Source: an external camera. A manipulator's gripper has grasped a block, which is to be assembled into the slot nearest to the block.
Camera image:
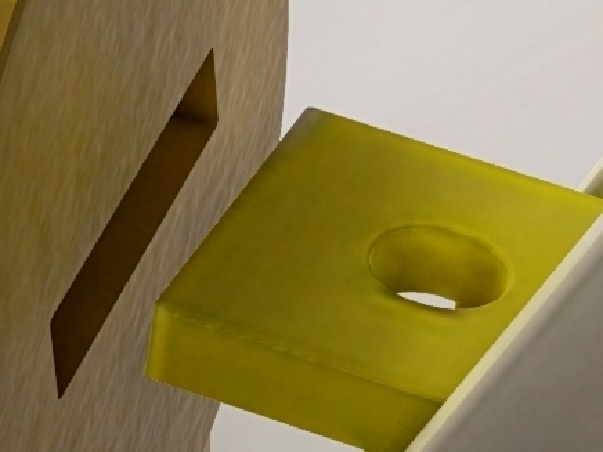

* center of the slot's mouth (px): [139, 216]
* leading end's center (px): [229, 234]
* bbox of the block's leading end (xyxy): [141, 103, 308, 377]
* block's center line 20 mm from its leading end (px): [389, 286]
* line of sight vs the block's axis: 76 degrees
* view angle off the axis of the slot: 71 degrees
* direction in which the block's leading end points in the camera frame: [-0.94, -0.30, 0.16]
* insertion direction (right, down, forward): [-0.96, -0.18, 0.21]
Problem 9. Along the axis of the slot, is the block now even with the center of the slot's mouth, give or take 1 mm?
no
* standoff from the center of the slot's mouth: 11.1 mm
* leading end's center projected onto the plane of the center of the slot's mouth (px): [139, 216]
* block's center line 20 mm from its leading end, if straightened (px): [392, 266]
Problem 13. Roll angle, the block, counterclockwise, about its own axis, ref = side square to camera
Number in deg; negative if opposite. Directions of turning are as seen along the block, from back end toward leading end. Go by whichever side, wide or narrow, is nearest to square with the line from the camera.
34
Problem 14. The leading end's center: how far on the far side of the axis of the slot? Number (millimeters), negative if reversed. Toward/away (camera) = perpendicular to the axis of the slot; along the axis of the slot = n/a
0.2
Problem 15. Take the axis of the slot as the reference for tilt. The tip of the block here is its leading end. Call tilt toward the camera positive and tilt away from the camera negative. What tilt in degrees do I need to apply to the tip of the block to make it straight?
-3°
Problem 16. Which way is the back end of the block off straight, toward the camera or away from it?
Away from the camera, by 3°.
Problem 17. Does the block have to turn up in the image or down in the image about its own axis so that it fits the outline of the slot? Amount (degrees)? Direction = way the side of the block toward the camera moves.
11 degrees down
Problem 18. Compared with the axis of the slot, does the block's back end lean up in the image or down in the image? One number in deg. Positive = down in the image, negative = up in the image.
7
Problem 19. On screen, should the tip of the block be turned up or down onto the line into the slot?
down
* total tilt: 7 degrees
